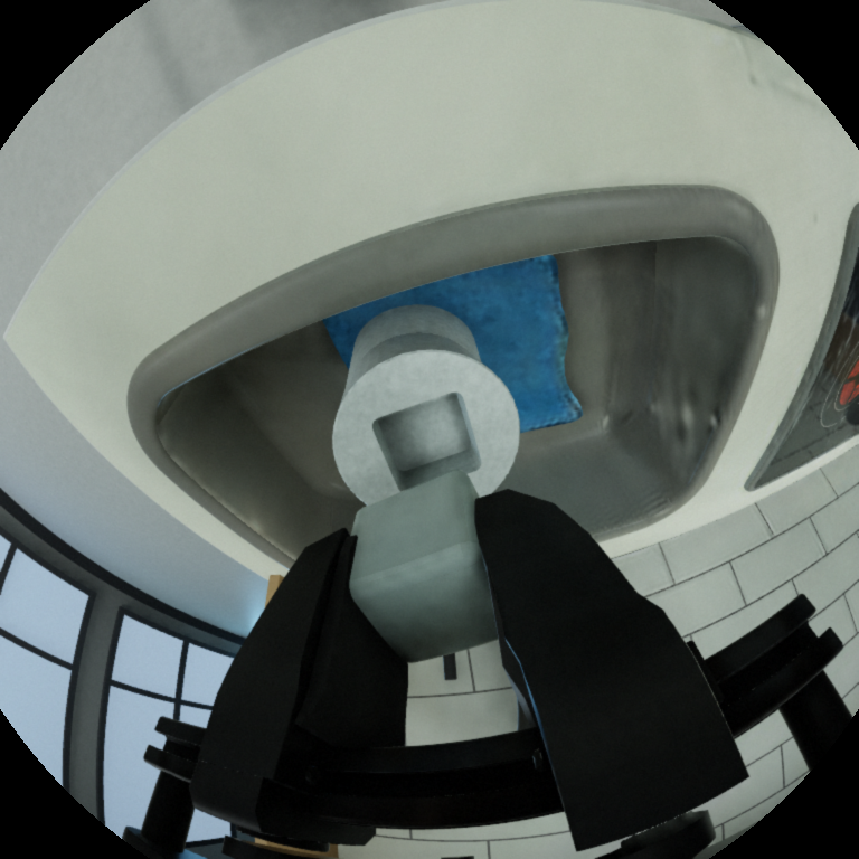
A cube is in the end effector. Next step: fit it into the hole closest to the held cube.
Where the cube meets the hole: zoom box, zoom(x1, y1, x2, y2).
zoom(220, 360, 540, 680)
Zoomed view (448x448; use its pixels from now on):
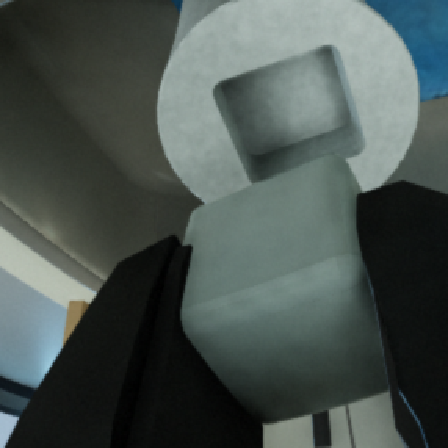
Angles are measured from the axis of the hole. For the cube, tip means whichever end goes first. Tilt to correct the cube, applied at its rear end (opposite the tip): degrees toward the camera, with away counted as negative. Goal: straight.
-2°
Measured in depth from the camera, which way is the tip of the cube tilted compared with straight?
Away from the camera
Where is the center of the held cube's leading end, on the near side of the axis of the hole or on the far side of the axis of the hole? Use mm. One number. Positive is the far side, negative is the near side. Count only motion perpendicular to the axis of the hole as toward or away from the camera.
1.3
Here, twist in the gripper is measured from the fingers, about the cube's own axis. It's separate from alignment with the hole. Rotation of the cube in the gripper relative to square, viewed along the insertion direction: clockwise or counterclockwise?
Counterclockwise
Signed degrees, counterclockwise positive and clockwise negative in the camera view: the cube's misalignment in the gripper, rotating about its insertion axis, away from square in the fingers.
8°
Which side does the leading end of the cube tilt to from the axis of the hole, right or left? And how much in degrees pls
6 degrees right
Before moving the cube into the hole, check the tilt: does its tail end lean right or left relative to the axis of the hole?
left
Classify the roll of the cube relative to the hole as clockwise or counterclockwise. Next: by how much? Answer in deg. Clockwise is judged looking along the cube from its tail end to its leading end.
9 degrees counterclockwise
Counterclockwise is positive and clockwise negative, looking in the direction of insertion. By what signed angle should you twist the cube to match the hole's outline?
-9°
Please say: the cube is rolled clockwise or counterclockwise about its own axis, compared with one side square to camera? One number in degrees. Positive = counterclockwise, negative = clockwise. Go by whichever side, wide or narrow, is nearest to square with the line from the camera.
25
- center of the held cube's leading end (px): (297, 236)
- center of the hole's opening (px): (292, 120)
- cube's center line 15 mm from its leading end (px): (299, 308)
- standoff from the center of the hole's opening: 35.3 mm
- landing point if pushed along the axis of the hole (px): (275, 130)
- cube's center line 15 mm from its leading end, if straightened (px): (313, 308)
